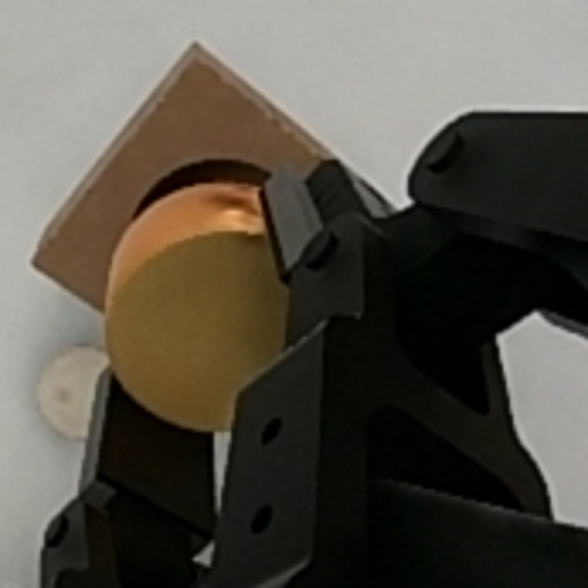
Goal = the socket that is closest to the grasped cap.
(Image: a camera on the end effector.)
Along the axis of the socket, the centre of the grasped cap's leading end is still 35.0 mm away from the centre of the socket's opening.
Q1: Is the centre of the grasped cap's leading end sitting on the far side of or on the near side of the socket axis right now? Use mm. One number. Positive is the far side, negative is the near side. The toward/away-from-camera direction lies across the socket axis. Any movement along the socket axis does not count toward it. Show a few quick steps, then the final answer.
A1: Leading end at (221, 287), socket at (219, 245)
Gap along the axis ≈ 35.0 mm
Pushed straight in, it lands at (213, 216)
Its miss has a component of 29.9 px to the near side
Scale that way ≈ 4.09 px/mm
Offset = 29.9 / 4.09 = 7.3 mm
So: -7.3

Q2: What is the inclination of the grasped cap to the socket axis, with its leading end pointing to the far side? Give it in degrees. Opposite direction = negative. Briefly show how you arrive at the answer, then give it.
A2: If it were straight, the grasped cap would be seen about 27° from end-on
It's seen about 27° from end-on
Its back end leans 27 - 27 = 0°
So: 0

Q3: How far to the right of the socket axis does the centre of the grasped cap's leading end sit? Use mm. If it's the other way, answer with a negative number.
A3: -0.7
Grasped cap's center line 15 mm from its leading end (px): (225, 328)
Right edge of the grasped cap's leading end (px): (331, 274)
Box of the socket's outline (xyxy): [128, 159, 309, 324]
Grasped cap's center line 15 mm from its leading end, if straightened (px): (225, 327)
